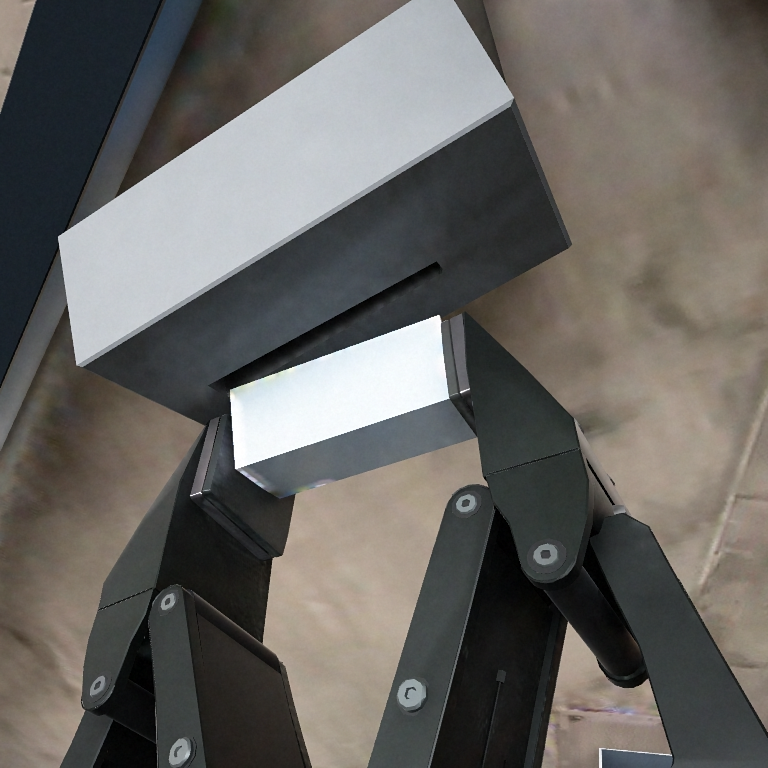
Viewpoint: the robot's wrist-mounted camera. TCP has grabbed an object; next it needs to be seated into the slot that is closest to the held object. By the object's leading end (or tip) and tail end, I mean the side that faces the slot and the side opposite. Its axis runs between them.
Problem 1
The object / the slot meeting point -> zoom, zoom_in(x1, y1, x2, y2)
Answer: zoom_in(130, 210, 500, 580)
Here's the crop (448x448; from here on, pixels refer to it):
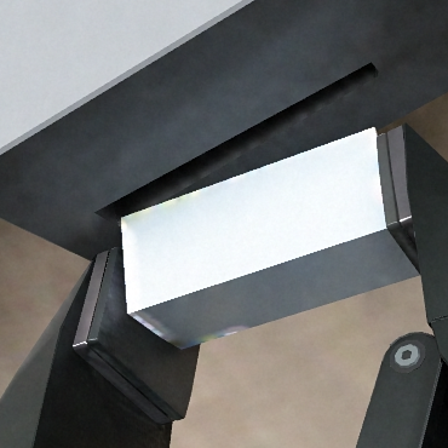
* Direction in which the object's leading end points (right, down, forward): [-0.12, -0.85, 0.51]
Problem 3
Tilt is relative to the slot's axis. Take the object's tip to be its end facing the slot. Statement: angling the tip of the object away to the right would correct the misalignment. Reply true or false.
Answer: false
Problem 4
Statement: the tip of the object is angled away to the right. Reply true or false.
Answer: true
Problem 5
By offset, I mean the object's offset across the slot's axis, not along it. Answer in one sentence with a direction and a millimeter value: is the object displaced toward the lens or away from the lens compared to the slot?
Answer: It is displaced 1.5 mm away from the lens.
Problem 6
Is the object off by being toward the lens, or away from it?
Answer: Away from the lens, 1.5 mm.
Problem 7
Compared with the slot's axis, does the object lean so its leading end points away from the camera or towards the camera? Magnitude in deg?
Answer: Away, 2°
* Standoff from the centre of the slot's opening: 5.1 mm
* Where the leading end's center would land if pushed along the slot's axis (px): (234, 150)
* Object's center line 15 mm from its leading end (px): (250, 254)
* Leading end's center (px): (242, 174)
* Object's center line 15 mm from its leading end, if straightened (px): (269, 251)
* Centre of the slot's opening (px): (233, 145)
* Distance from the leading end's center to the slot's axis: 1.5 mm
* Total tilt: 11°
